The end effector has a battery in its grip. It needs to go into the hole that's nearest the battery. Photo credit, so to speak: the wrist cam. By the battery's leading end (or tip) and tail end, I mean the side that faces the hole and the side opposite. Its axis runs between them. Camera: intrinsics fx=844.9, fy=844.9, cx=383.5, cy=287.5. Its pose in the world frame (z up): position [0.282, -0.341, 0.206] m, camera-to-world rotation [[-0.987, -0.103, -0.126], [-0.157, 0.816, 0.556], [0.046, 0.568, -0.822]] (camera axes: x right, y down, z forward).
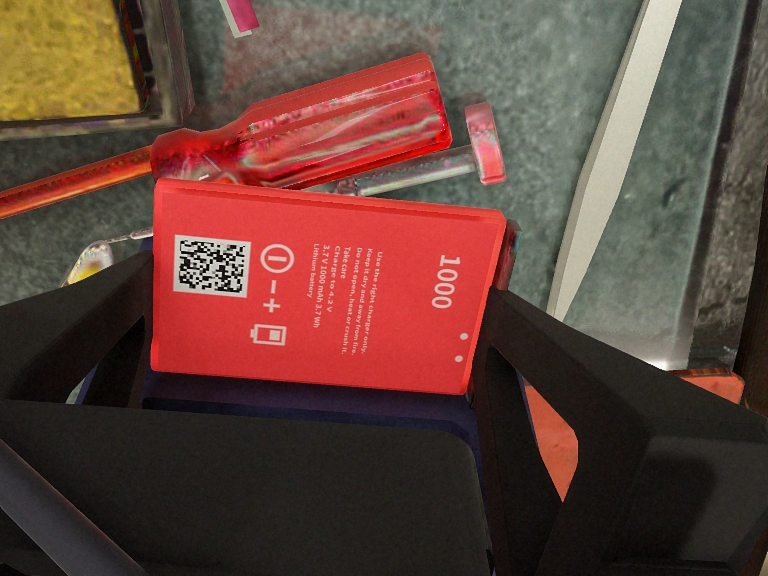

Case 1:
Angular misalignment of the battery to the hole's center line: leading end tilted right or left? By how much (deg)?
1.0 degrees right

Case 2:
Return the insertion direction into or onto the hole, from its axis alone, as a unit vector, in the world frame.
[0.00, 1.00, 0.00]

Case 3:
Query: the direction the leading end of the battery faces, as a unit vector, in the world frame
[-0.01, 0.99, 0.10]

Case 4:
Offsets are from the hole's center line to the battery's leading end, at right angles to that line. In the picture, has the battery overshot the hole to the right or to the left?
It has overshot to the right.

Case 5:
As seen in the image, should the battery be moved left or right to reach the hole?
Left

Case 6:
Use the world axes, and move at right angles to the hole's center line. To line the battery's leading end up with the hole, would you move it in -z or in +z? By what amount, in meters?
0.0041 m +z

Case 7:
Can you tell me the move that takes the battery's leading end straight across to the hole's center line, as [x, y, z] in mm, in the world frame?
[0.9, 0.0, 4.1]

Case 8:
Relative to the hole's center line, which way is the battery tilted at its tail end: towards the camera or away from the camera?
away

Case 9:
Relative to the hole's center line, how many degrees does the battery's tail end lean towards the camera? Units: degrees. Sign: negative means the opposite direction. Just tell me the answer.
-5.8

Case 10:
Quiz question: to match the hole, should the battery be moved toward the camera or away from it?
Toward it

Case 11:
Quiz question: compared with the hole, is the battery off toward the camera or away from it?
Away from it

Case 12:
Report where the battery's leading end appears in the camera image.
[318, 383]

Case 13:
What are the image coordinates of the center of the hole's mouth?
[309, 421]

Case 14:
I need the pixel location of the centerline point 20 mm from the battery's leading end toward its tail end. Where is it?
[328, 302]

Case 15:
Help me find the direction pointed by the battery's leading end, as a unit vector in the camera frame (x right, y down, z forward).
[-0.14, 0.87, 0.47]

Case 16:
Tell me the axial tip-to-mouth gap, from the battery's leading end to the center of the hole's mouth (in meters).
0.0073

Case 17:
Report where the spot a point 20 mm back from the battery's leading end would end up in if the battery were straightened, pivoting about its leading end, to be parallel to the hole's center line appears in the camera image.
[329, 308]

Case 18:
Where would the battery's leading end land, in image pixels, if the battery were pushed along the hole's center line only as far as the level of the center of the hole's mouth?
[314, 408]
